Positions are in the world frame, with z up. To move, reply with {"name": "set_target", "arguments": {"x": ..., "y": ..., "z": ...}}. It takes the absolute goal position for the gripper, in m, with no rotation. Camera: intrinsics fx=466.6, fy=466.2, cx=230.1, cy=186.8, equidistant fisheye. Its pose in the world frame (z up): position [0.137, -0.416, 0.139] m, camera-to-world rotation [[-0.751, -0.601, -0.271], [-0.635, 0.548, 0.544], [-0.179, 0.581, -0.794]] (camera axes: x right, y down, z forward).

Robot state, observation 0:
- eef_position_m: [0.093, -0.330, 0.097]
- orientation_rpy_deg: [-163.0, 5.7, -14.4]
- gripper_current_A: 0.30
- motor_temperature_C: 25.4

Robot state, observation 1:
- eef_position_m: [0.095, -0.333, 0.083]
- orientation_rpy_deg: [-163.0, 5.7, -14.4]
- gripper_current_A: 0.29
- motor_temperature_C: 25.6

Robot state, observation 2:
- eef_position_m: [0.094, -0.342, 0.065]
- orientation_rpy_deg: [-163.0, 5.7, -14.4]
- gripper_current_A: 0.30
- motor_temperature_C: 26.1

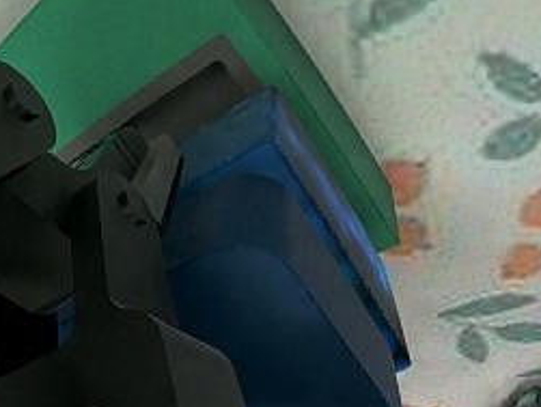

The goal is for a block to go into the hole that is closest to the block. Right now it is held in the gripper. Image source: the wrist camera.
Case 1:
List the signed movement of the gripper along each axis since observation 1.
[-0.001, -0.009, -0.018]

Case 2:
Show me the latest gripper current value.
0.30 A

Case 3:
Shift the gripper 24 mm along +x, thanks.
{"name": "set_target", "arguments": {"x": 0.118, "y": -0.342, "z": 0.065}}
